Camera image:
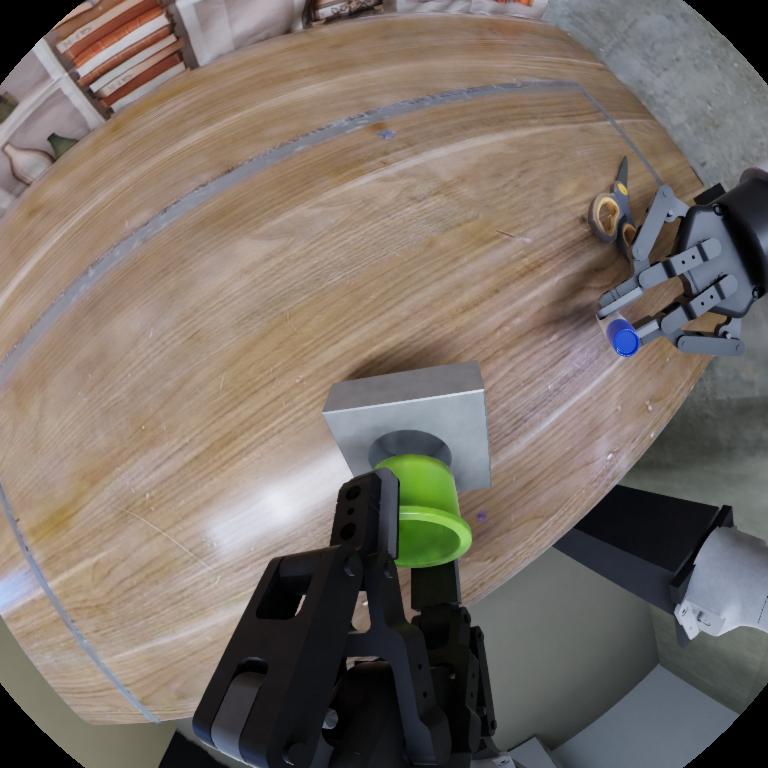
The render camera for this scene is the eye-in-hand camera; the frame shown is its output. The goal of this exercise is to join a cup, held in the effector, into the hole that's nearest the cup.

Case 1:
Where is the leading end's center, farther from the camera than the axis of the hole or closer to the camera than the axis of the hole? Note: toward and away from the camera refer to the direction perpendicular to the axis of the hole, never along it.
closer
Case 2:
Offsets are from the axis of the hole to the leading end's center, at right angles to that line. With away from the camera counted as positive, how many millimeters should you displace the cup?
2.9 mm
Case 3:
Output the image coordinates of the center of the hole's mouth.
(409, 459)
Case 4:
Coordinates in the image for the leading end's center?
(412, 481)
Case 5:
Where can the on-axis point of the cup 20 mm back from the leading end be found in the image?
(411, 515)
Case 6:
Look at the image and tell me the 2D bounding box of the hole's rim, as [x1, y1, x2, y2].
[367, 429, 451, 484]
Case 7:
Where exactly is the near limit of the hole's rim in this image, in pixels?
(411, 429)
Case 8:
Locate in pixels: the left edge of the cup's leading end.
(370, 479)
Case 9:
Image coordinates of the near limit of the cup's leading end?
(413, 453)
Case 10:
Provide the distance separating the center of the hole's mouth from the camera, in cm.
17.6 cm
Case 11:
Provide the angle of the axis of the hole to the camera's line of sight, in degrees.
49
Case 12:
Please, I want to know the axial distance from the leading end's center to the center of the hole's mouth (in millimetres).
16.1
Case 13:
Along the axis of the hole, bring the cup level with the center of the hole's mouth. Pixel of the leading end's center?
(413, 456)
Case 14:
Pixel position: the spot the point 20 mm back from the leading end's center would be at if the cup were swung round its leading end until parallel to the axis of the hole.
(410, 516)
